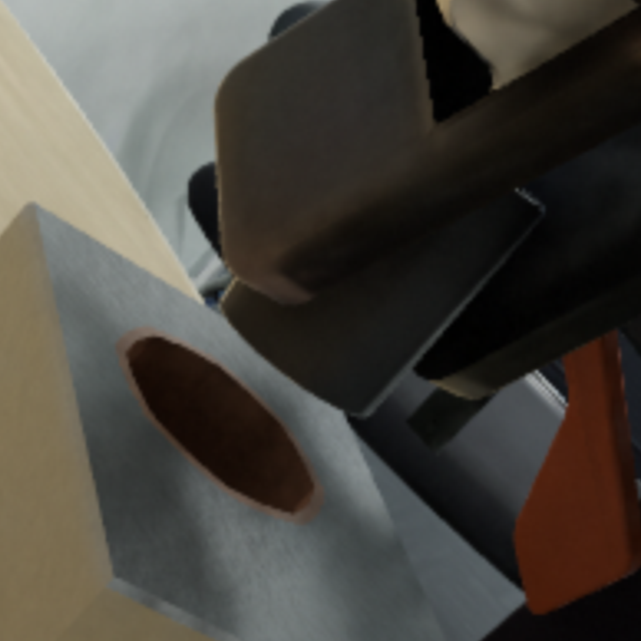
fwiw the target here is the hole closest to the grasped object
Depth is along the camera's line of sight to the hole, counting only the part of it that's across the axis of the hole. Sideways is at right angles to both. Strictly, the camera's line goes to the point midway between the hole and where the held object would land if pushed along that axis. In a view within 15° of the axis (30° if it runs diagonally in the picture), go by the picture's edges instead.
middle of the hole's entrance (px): (222, 421)
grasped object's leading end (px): (293, 359)
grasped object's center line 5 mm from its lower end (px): (328, 312)
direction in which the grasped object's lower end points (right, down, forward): [-0.58, 0.80, 0.17]
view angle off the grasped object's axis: 79°
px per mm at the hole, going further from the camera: 4.2
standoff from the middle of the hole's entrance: 8.4 mm
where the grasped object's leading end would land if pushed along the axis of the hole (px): (229, 427)
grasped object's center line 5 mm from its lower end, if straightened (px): (332, 316)

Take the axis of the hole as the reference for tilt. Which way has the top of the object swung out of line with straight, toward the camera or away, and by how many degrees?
Away from the camera, 7°

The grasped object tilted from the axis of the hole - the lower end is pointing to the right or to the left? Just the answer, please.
right

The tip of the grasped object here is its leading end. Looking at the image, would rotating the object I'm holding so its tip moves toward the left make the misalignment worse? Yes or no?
No
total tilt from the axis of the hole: 8°
